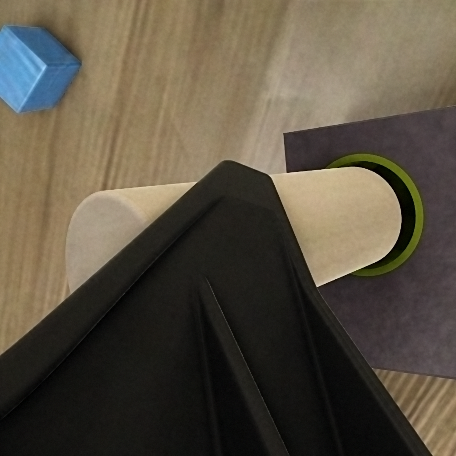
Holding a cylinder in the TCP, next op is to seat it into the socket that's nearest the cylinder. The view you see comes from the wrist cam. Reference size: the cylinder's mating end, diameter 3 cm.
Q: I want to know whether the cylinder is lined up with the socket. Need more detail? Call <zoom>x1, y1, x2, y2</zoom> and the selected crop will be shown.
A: <zoom>260, 140, 450, 330</zoom>
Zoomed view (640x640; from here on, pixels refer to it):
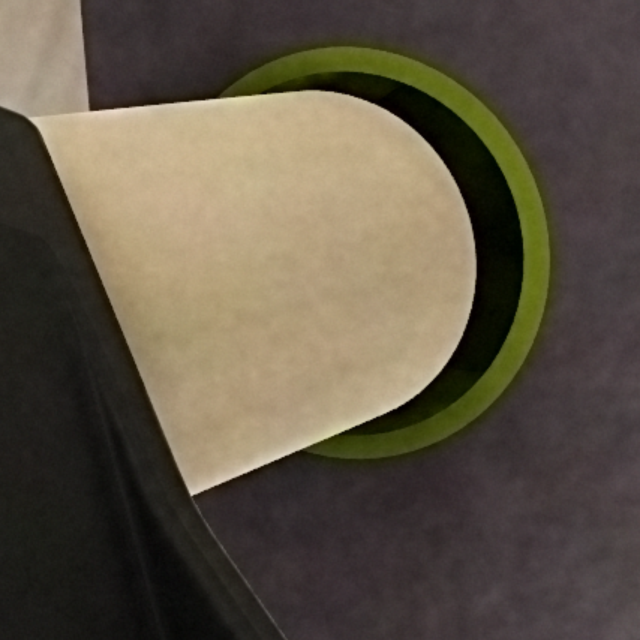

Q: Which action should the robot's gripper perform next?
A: Swing the cylinder's tail end 6.0° nearer to the camera, pivoting on its leading end. Then push it straight in.

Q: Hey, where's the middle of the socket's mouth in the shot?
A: [338, 255]

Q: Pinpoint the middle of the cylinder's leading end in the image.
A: [318, 257]

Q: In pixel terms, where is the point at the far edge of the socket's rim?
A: [178, 297]

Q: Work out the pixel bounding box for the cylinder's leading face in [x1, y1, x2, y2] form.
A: [177, 90, 480, 420]

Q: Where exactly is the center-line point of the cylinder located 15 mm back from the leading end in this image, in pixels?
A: [233, 279]

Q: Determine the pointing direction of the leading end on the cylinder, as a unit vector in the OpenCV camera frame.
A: [0.66, -0.14, 0.74]

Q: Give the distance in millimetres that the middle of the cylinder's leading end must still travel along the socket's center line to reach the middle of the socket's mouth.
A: 4 mm

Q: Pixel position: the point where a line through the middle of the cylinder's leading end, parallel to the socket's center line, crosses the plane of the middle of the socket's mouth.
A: [335, 253]

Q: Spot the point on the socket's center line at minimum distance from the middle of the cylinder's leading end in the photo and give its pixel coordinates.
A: [321, 259]

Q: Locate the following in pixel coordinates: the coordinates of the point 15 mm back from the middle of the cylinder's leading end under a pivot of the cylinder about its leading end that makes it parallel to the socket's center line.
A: [250, 275]
